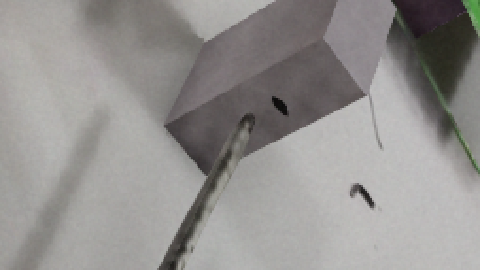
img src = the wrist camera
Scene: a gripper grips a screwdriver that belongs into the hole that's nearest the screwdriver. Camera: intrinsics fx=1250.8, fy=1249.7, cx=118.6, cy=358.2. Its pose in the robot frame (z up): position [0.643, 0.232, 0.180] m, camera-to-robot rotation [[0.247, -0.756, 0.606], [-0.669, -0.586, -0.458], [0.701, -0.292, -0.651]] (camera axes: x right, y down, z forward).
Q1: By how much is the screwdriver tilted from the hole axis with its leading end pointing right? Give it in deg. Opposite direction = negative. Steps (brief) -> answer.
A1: Leading end at (251, 115)
50 mm back along its center line: (178, 255)
If it were straight, that would be at (192, 253)
The difference has a component of 11.8 px left
At about 4.85 px/mm, that's 11.8 / 4.85 = 2.4 mm
Its back end leans asin(2.4 / 50) = 3° that way, so its leading end points right
=> +3
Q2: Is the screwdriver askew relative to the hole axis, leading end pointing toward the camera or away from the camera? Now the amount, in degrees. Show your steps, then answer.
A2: If it were straight, the screwdriver would be seen about 37° from end-on
It's seen about 40° from end-on
Its back end leans 40 - 37 = 3° away from the camera, so its leading end points toward the camera
=> toward, 3 degrees
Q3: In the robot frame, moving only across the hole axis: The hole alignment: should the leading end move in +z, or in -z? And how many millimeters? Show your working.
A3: Move right ≈ 5.5 mm, along [-0.08, -0.83, 0.56]
Move away from the camera ≈ 2.6 mm, along [-0.05, -0.55, -0.83]
z: 5.5 × 0.56 + 2.6 × -0.83 = 0.9 mm
=> +z, 0.9 mm
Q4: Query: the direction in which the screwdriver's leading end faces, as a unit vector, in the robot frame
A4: [0.99, -0.11, 0.06]
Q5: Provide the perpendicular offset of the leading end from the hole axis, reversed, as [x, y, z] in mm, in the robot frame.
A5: [-0.6, -6.0, 0.9]
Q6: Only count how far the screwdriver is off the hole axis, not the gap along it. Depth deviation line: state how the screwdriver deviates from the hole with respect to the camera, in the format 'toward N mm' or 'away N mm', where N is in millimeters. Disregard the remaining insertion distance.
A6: toward 2.6 mm
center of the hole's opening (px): (281, 105)
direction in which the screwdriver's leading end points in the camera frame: [0.37, -0.70, 0.61]
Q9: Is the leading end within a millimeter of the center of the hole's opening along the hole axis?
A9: no
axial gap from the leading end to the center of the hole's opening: 11.1 mm
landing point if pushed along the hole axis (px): (263, 88)
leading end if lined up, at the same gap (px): (270, 132)
